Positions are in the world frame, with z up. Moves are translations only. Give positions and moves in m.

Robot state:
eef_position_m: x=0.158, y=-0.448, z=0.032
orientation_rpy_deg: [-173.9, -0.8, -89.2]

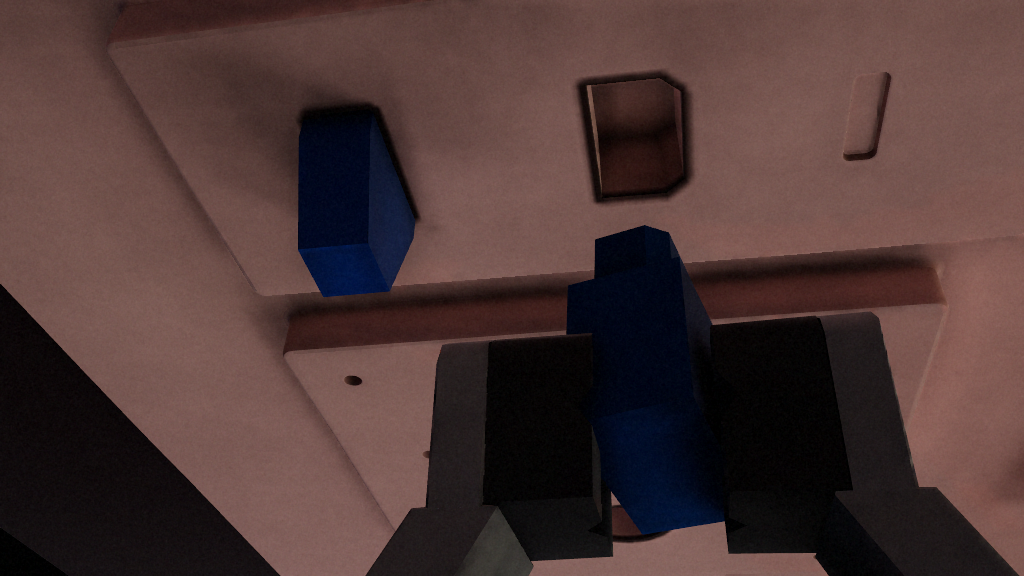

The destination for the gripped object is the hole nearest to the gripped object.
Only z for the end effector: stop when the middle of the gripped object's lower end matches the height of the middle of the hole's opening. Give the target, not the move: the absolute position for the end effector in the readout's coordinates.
x=0.158, y=-0.448, z=0.009

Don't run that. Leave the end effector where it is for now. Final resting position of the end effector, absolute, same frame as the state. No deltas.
x=0.158, y=-0.448, z=0.032
